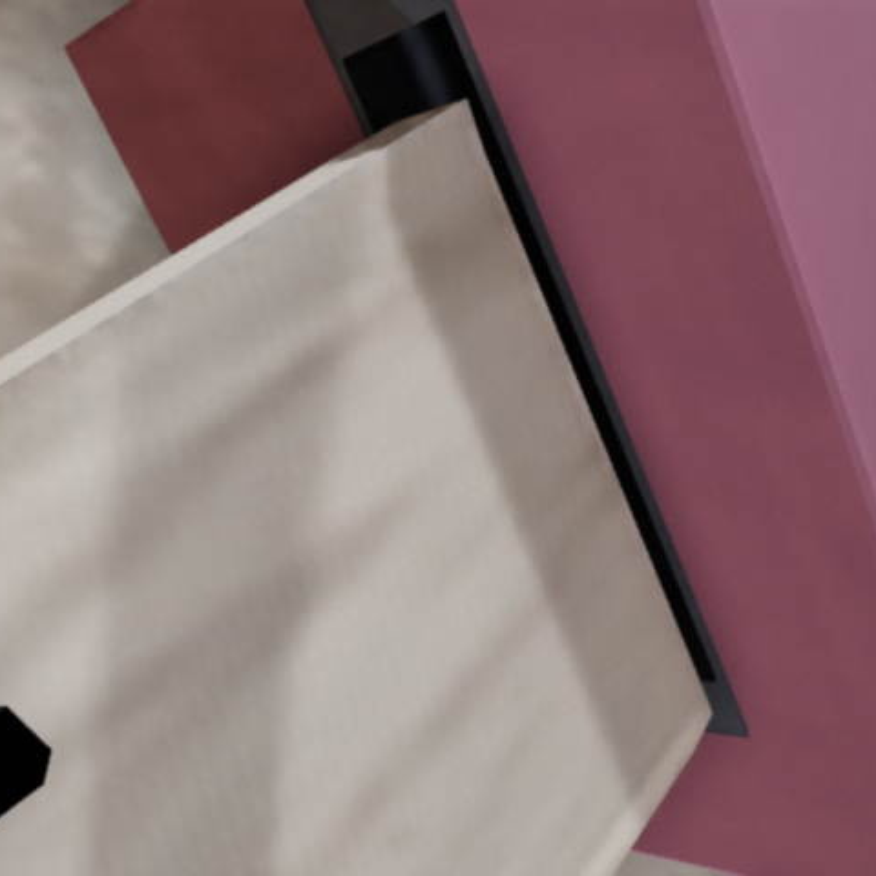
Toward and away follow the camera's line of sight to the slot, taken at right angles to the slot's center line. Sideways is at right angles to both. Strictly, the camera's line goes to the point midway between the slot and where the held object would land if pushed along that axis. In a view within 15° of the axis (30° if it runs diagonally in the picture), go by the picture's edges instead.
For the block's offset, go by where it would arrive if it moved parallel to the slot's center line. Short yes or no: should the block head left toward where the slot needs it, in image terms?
Yes
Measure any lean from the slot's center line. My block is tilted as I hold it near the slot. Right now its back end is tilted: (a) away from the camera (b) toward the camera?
a
